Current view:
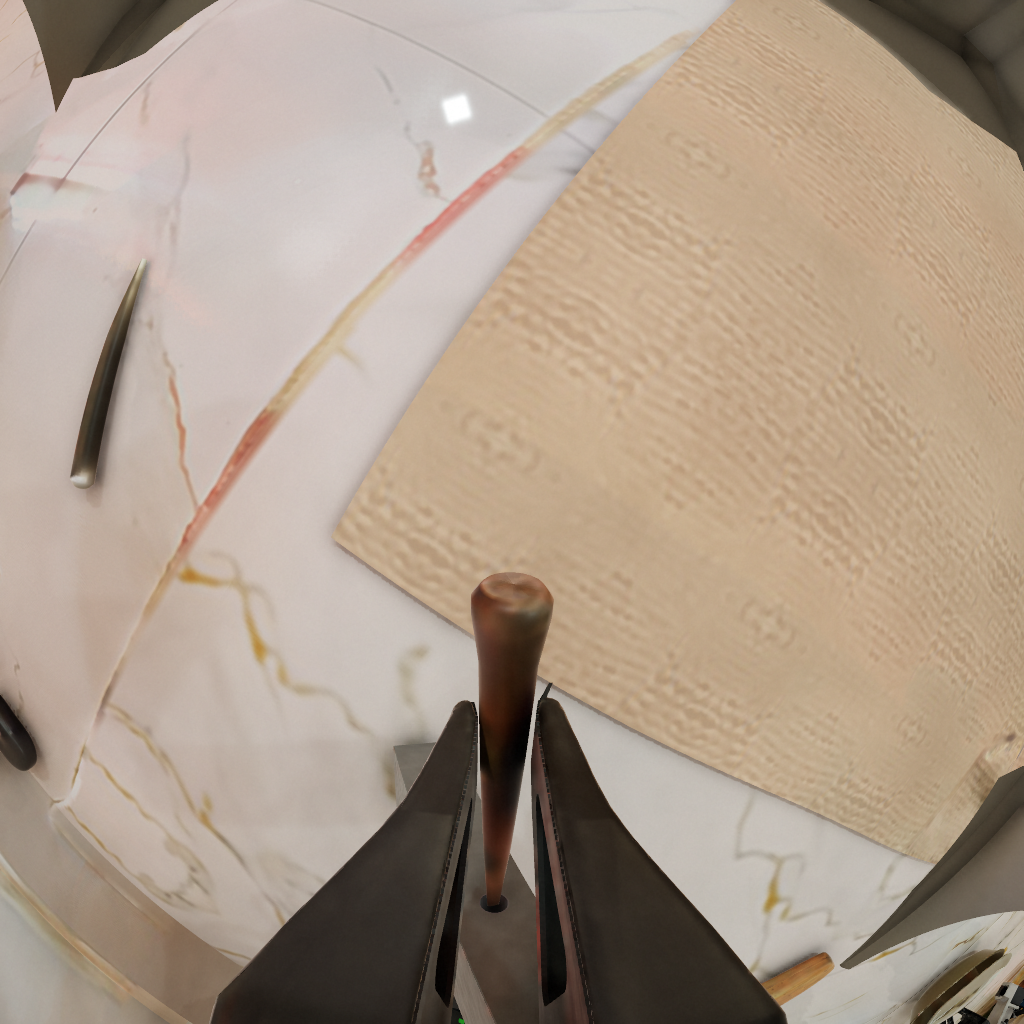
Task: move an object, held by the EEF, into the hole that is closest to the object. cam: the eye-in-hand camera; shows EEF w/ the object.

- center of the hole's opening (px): (493, 902)
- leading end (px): (493, 905)
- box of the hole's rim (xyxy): [479, 893, 508, 912]
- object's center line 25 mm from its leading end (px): (496, 865)
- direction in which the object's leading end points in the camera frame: [-0.06, 0.95, 0.30]
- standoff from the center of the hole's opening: 1.5 mm
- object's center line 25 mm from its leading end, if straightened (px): (496, 851)
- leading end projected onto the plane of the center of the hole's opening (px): (493, 907)

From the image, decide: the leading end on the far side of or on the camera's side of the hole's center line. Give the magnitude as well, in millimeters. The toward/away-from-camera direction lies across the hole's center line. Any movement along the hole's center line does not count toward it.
2.2 mm to the camera's side

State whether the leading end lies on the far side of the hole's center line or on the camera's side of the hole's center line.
camera's side

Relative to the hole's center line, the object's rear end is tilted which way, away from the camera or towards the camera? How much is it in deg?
11.9° towards

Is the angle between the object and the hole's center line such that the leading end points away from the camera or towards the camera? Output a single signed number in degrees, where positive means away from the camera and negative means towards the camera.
11.9
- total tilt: 12.0°
